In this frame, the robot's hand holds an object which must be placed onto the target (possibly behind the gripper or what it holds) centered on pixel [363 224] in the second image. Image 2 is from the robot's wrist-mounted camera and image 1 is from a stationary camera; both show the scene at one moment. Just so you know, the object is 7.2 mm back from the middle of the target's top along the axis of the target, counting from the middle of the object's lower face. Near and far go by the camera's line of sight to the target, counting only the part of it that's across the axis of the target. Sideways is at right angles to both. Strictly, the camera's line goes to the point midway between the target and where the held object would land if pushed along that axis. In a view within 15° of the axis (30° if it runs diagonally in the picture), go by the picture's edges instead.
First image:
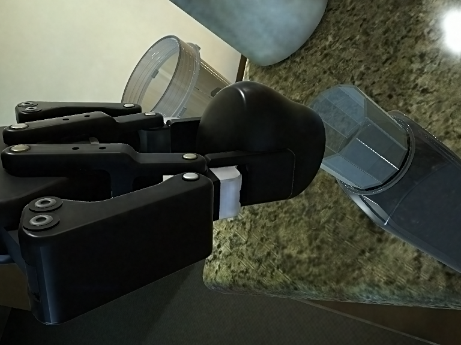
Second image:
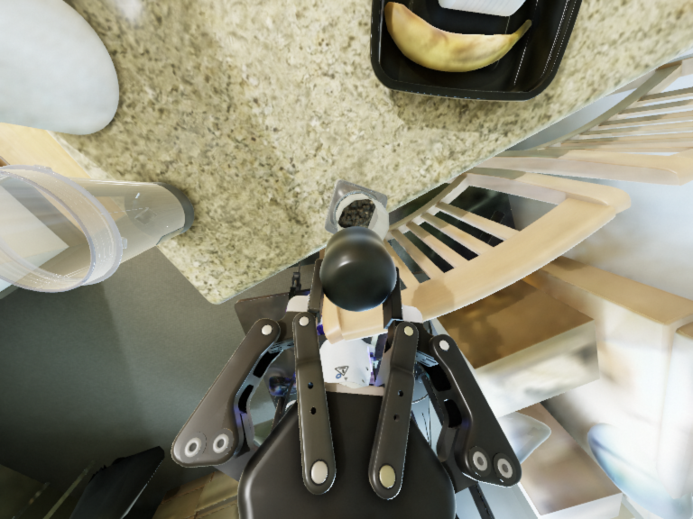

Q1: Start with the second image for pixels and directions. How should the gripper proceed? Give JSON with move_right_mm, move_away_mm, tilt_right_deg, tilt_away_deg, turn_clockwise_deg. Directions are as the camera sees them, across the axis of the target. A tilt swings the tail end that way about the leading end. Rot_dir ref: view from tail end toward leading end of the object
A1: {"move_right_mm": 14.3, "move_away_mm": -17.4, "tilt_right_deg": 6, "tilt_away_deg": -8, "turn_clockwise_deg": 0}
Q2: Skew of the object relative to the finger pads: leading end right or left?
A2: Left
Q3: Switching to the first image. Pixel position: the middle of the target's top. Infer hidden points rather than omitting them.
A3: (329, 122)
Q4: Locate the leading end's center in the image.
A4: (289, 152)
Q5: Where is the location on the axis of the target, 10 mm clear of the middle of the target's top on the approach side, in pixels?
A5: (316, 112)
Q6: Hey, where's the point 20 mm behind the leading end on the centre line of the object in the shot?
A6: (256, 141)
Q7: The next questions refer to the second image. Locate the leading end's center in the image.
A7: (355, 254)
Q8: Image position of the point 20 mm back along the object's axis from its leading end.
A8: (357, 269)
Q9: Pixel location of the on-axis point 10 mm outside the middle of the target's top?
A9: (364, 227)
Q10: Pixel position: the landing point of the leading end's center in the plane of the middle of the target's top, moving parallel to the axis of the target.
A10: (354, 251)
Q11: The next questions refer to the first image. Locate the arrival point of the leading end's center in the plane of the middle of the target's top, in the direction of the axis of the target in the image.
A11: (298, 158)
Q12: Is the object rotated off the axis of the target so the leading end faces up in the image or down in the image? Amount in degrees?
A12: 10° up
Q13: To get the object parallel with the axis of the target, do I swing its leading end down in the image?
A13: Yes
